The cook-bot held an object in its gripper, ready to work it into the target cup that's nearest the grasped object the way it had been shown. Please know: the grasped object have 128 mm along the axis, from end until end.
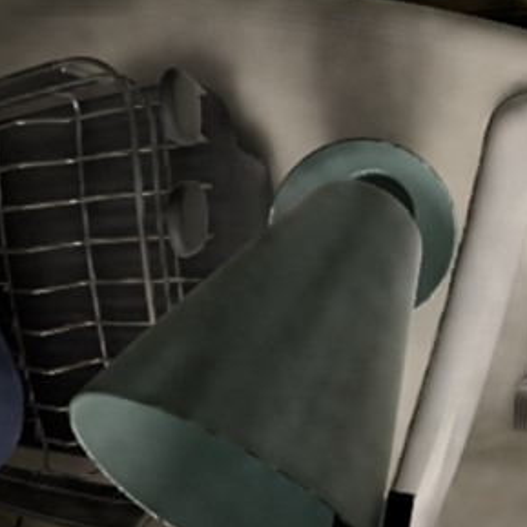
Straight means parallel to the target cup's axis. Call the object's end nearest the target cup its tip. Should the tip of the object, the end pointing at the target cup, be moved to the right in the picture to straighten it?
No
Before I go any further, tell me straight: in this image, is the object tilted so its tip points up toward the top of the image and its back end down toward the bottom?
Yes
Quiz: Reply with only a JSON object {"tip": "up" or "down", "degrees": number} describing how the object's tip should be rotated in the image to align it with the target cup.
{"tip": "down", "degrees": 26}
